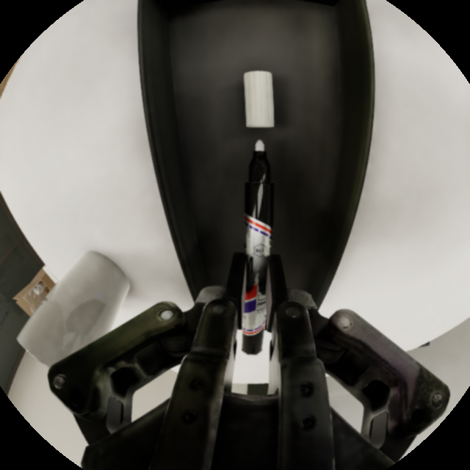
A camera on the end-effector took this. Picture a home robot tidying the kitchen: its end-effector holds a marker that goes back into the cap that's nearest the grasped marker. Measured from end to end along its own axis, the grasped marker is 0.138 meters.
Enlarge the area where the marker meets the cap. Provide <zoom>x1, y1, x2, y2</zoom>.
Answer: <zoom>220, 90, 320, 190</zoom>
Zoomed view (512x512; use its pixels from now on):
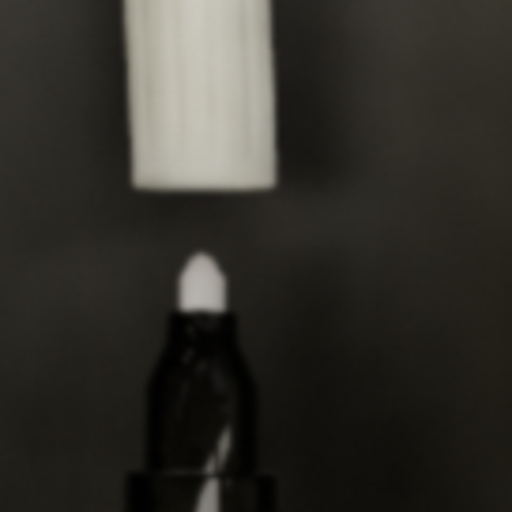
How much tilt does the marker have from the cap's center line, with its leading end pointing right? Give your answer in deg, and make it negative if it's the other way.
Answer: +1
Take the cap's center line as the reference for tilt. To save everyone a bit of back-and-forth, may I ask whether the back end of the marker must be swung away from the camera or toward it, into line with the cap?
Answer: Away
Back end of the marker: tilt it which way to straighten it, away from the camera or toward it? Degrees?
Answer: Away from the camera, 18°
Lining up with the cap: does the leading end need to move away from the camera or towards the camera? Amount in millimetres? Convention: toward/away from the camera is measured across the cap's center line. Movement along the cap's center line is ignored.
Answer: Can't tell exactly from this view: probably between 18.0 mm towards and 7.0 mm away. I'd look again from closer, or from another side.
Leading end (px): (201, 253)
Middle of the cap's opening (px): (204, 186)
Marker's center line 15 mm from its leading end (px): (202, 407)
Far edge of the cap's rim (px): (204, 183)
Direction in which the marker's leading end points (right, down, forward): [-0.01, -0.95, -0.30]
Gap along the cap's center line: 6.3 mm
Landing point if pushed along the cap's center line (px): (199, 188)
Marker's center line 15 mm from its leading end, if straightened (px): (205, 401)
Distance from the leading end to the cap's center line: 3.7 mm
